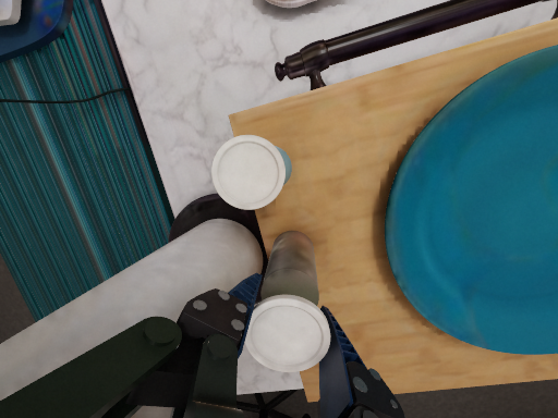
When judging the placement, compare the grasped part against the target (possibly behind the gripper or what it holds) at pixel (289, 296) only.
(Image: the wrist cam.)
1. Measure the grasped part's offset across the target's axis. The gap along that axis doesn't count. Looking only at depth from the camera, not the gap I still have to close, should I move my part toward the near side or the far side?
Toward the far side.
